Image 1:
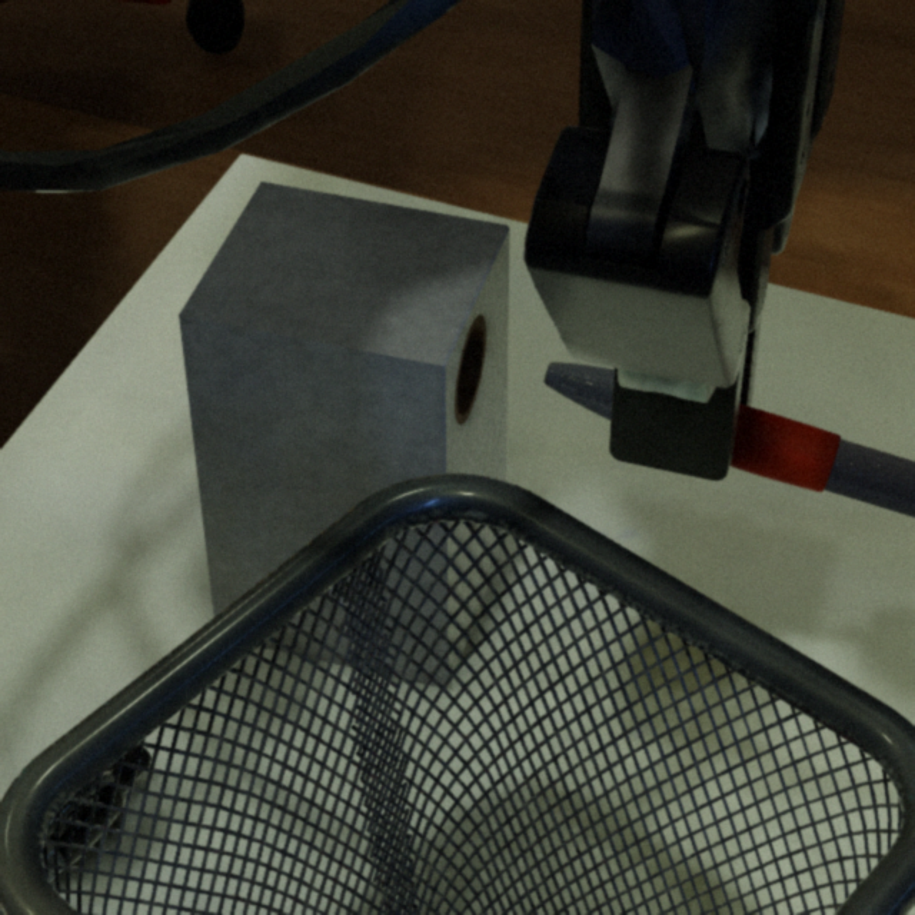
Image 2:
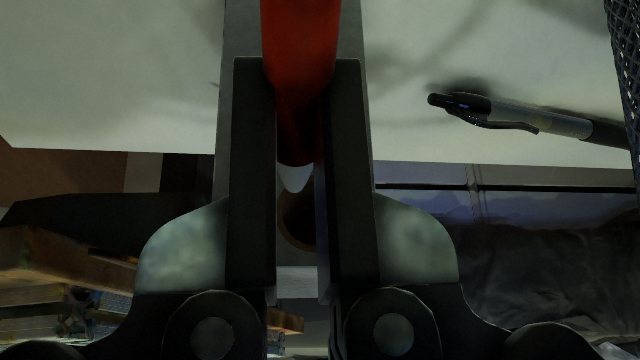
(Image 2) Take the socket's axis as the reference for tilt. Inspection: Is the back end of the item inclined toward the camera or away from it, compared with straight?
The back end is inclined 9° away from the camera.
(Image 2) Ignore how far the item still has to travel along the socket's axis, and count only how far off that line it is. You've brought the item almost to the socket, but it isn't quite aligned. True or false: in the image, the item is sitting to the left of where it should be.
True
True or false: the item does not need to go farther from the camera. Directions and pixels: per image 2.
True
